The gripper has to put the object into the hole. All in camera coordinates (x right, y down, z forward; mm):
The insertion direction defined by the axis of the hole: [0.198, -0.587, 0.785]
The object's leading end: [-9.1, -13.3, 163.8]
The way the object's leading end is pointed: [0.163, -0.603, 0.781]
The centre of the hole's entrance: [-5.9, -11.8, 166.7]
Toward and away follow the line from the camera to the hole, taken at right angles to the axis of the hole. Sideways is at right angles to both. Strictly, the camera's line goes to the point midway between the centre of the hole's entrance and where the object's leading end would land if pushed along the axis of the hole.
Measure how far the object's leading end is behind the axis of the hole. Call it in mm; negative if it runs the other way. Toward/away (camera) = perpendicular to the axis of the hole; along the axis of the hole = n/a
-1.7

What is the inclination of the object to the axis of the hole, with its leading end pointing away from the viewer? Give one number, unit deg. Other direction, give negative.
-0.1

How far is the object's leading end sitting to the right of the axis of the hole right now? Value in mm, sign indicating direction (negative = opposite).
-3.7

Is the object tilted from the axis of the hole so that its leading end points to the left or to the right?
left
